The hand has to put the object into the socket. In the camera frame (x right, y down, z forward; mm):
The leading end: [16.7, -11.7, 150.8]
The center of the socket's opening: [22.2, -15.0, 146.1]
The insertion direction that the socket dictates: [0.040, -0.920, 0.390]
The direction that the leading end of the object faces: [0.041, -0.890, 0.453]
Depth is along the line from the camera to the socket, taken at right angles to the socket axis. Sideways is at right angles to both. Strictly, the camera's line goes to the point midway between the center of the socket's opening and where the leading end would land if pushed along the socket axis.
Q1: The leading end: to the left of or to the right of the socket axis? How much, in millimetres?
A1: left, 6.1 mm
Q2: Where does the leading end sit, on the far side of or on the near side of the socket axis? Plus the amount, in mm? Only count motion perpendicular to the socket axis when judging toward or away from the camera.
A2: far side, 5.0 mm
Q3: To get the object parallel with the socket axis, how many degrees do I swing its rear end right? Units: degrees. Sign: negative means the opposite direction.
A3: -0.5
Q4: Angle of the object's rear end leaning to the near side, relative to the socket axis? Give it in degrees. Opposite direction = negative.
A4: 3.9
